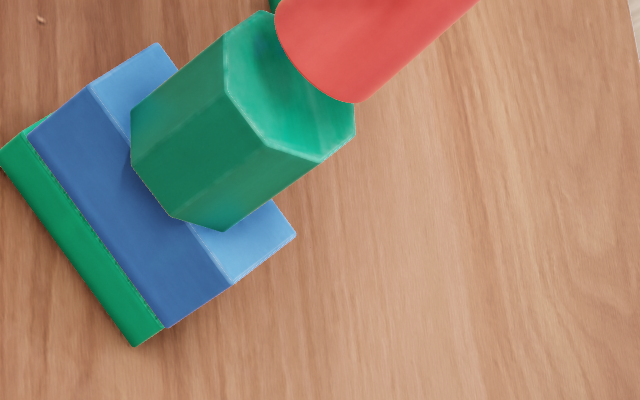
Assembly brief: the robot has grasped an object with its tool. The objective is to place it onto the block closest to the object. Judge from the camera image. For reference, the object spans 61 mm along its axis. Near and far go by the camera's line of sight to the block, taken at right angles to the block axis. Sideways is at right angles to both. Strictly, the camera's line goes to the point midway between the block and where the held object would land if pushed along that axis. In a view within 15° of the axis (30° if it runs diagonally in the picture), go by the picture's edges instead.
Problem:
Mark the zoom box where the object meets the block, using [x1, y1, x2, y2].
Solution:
[130, 0, 440, 310]
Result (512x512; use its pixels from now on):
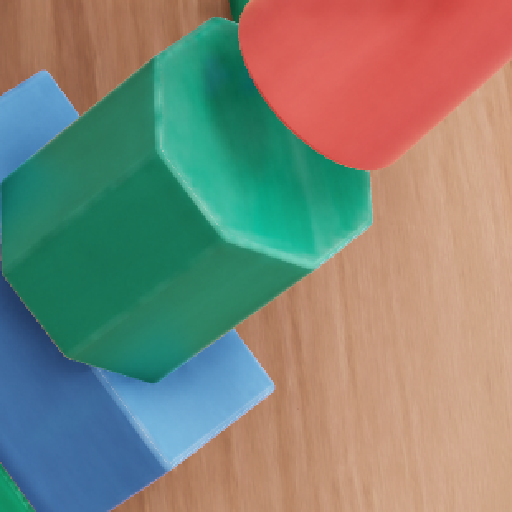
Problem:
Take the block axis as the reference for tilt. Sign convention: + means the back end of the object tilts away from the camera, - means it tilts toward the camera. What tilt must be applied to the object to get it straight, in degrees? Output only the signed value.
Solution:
-10
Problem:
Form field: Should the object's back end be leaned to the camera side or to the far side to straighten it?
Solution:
The back end should be leaned 10° to the camera side.
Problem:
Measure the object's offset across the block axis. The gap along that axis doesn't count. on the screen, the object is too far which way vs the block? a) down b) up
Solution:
b
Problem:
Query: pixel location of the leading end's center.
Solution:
x=320, y=83
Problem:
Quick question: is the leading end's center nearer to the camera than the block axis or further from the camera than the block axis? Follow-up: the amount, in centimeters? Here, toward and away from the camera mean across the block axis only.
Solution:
nearer, 0.04 cm
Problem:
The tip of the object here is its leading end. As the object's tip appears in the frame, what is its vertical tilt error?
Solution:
Tip tilted down
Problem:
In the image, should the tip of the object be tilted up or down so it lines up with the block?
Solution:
up
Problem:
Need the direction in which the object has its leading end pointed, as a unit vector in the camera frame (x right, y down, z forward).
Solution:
[-0.64, 0.55, 0.54]
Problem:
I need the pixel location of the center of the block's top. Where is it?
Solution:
x=267, y=138
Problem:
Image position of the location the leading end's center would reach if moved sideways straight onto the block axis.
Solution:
x=328, y=91
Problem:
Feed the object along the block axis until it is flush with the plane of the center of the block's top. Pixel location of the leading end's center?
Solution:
x=258, y=131
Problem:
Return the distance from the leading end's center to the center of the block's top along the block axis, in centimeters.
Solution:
1.43 cm
